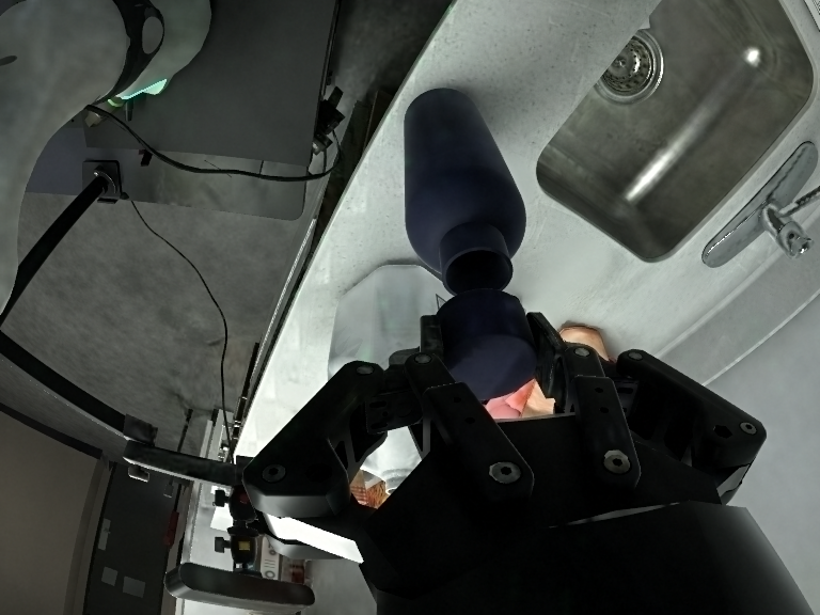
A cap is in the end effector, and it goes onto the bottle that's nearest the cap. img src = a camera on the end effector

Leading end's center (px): (479, 324)
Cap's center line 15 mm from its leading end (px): (484, 348)
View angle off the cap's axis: 45 degrees
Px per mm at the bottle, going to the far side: 1.4
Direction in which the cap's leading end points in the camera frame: [-0.01, -0.66, 0.75]
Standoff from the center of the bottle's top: 31.3 mm
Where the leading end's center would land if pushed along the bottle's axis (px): (470, 276)
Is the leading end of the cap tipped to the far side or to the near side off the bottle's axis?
Far side
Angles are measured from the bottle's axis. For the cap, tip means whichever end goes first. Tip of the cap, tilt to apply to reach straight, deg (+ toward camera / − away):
6°
